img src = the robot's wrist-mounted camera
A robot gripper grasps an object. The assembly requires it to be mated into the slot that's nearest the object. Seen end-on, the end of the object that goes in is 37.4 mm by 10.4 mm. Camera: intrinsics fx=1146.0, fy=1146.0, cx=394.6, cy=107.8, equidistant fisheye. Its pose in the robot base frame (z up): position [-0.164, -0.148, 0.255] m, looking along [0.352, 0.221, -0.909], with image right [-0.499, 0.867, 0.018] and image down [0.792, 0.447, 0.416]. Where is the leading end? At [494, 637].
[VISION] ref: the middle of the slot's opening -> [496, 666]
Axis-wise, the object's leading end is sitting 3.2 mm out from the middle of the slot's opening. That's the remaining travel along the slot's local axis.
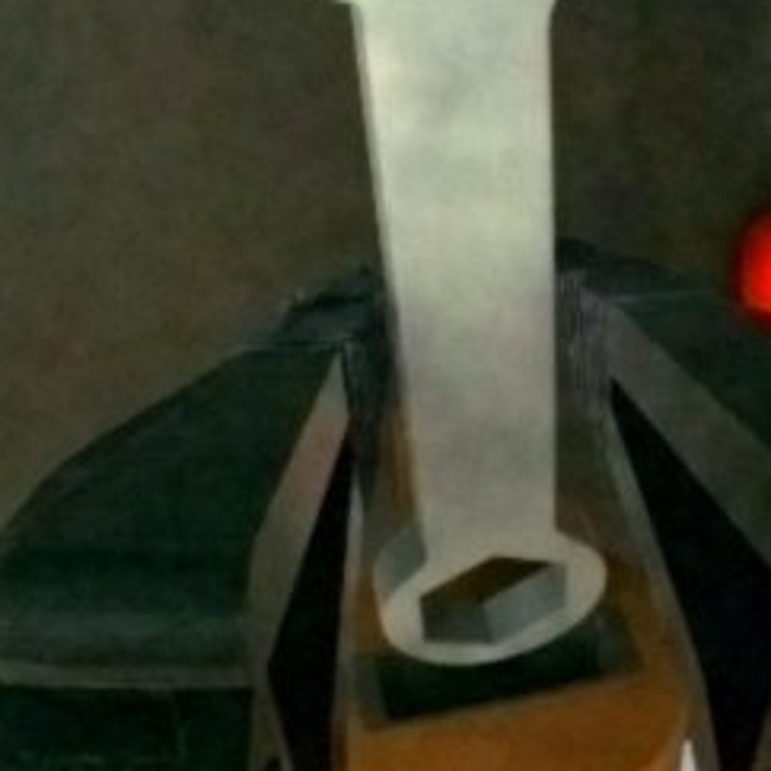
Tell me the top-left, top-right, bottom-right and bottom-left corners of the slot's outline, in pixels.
[373, 657], [598, 610], [623, 670], [386, 722]
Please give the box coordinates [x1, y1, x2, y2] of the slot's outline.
[373, 610, 623, 722]
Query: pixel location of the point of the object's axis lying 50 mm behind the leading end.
[481, 466]
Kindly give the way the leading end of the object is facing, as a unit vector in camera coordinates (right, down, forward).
[0.10, 0.84, 0.54]
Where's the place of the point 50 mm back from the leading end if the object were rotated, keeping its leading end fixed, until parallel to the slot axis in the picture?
[476, 432]
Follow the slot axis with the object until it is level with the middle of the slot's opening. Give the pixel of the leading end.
[495, 647]
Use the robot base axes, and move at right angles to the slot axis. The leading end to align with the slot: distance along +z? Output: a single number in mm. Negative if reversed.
+4.4
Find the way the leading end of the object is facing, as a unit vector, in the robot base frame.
[0.80, 0.58, -0.14]
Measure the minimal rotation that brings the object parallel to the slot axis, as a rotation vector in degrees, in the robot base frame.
[5, -7, 0]
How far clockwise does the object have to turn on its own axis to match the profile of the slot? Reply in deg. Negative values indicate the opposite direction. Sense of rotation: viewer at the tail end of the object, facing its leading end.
+0.5
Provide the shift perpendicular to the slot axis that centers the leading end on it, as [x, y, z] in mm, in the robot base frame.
[0.0, 0.0, 4.4]
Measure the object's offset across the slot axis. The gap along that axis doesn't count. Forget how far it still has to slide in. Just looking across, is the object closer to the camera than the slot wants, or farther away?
farther away
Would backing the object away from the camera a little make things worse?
Yes
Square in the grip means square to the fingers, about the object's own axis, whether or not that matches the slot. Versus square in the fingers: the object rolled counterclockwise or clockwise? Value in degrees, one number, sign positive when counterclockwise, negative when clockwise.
+8.1
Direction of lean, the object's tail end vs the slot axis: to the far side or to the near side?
Near side
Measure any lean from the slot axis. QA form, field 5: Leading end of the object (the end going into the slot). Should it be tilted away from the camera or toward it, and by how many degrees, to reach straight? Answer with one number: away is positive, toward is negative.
-8.2°
